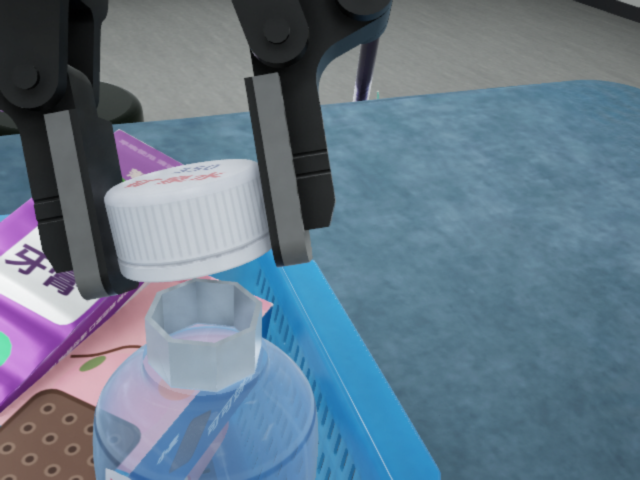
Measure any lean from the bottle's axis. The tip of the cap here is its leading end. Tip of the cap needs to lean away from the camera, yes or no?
Yes
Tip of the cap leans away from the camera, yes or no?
No
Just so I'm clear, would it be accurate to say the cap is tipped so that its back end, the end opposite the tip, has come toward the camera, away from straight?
No
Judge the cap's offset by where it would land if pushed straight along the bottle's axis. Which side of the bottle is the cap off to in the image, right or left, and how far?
Left, 0.9 mm
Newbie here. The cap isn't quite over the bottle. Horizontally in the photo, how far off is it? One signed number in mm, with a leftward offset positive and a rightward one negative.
+0.9 mm
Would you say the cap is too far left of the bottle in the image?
Yes
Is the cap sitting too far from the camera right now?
No
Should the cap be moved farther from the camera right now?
Yes
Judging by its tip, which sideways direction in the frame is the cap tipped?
Right
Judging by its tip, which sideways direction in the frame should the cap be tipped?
Left
